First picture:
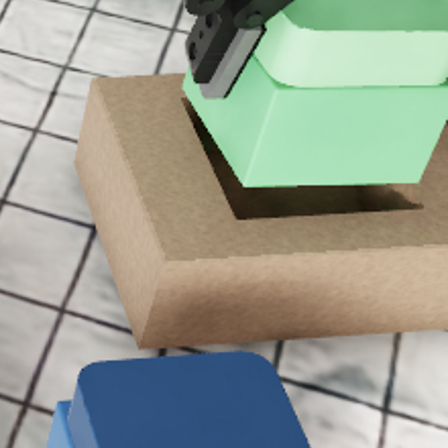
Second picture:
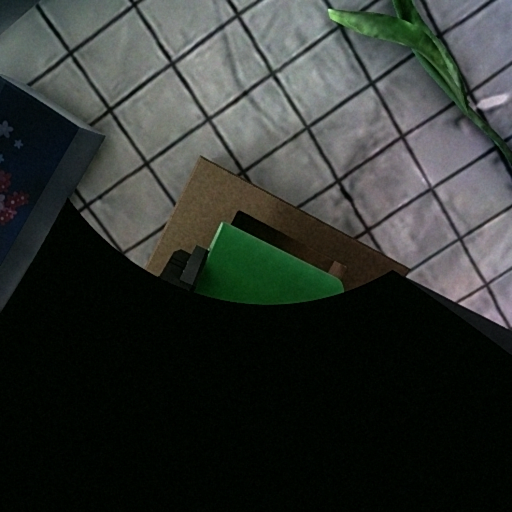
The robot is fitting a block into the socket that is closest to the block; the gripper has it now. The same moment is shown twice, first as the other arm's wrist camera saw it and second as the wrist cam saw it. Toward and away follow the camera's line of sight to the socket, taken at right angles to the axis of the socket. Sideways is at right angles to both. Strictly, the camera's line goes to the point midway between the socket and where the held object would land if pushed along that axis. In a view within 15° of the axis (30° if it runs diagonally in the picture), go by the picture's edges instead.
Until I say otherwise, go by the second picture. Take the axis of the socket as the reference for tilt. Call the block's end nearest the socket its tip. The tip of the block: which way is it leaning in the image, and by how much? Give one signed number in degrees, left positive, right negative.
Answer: 6°

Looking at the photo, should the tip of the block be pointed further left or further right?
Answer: It should be pointed further right.

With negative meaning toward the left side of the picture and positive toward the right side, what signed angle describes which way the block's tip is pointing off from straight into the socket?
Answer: -6°

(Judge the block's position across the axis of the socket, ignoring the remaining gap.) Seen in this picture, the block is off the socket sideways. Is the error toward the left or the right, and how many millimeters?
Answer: Toward the left, 8 mm

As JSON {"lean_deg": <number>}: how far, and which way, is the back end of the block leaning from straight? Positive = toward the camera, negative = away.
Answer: {"lean_deg": 4}

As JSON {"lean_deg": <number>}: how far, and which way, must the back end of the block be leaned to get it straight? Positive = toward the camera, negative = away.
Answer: {"lean_deg": -4}

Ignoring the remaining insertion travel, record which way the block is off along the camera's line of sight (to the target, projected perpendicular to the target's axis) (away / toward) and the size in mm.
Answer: Away, 1 mm
